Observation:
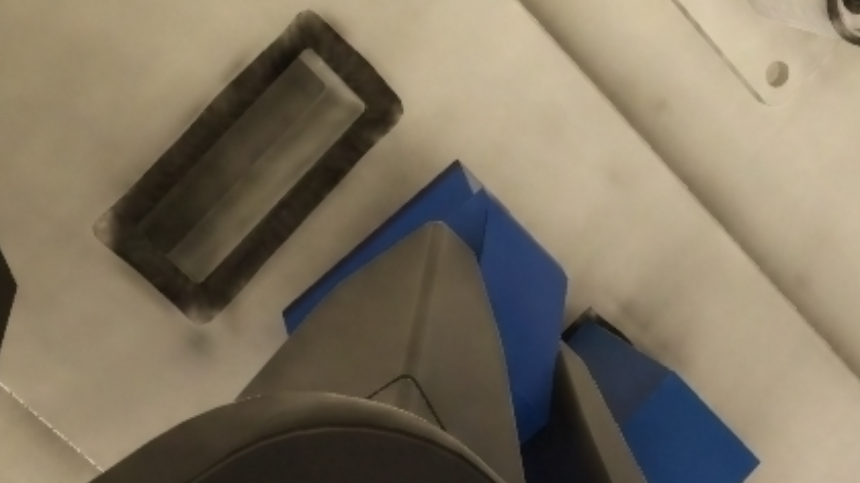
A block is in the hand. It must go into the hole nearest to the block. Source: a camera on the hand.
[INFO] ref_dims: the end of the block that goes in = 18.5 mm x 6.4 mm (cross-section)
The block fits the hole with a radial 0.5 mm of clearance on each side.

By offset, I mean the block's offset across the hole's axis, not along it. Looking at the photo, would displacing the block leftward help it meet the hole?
Yes
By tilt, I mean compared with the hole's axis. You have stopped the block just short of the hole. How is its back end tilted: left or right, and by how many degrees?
Left, 11°
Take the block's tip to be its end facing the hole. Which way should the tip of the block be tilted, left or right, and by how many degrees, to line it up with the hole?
Left, 11 degrees
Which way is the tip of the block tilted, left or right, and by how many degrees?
Right, 11 degrees
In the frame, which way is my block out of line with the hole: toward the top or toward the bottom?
bottom
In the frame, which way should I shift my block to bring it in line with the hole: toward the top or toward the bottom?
top
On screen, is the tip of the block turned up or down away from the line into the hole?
up
